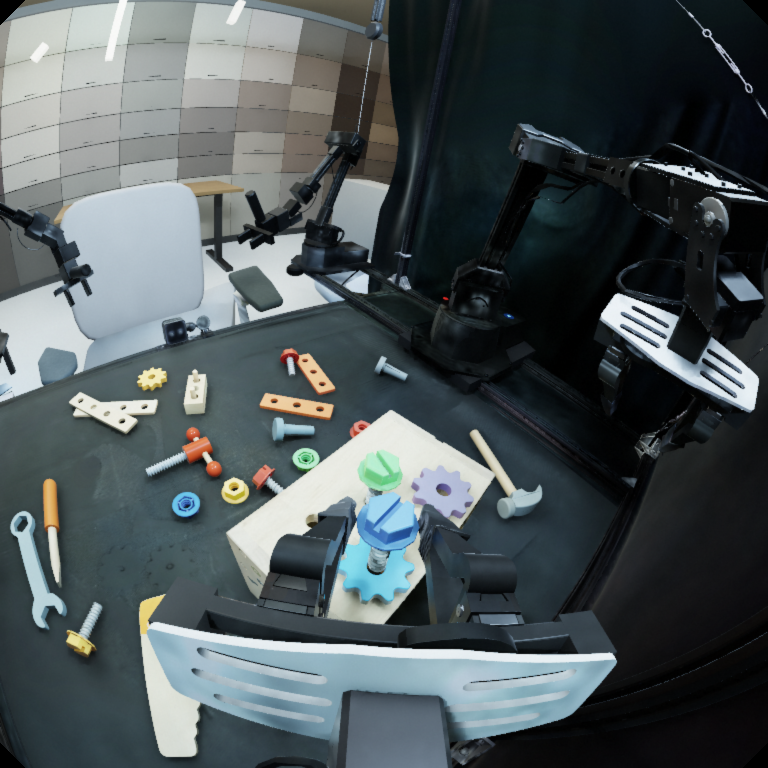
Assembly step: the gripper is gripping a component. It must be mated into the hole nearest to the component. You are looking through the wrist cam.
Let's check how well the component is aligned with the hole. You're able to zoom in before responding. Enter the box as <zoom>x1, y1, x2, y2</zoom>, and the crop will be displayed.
<zoom>320, 530, 420, 630</zoom>
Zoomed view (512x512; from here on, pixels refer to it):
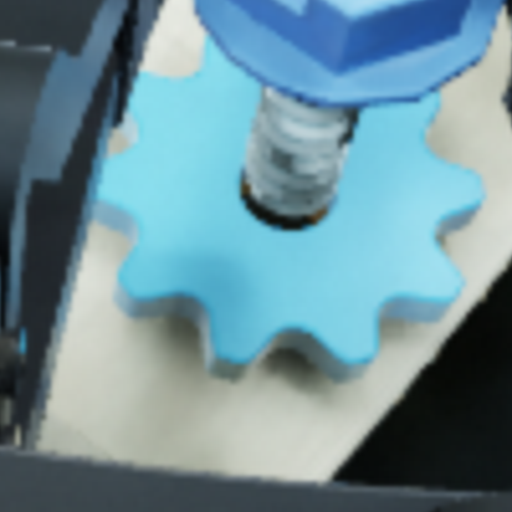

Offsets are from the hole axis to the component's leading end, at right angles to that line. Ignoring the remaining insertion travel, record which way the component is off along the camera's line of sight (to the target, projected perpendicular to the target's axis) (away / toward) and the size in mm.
Toward, 8.2 mm

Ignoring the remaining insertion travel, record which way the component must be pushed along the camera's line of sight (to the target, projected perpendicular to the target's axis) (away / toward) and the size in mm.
Away, 8.2 mm

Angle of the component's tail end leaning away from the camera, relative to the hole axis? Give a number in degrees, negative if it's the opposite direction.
3

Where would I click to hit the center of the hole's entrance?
(288, 186)

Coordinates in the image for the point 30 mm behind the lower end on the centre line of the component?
(327, 58)

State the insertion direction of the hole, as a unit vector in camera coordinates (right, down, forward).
[-0.16, 0.79, 0.59]

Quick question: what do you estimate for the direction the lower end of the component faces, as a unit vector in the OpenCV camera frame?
[-0.14, 0.83, 0.54]

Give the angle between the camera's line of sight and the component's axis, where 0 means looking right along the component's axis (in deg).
29°

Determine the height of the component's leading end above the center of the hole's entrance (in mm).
19.0 mm

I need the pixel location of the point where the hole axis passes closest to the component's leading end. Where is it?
(310, 127)

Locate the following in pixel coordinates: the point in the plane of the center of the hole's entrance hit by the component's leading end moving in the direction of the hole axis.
(271, 237)

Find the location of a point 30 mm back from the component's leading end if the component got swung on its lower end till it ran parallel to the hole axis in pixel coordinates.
(332, 74)
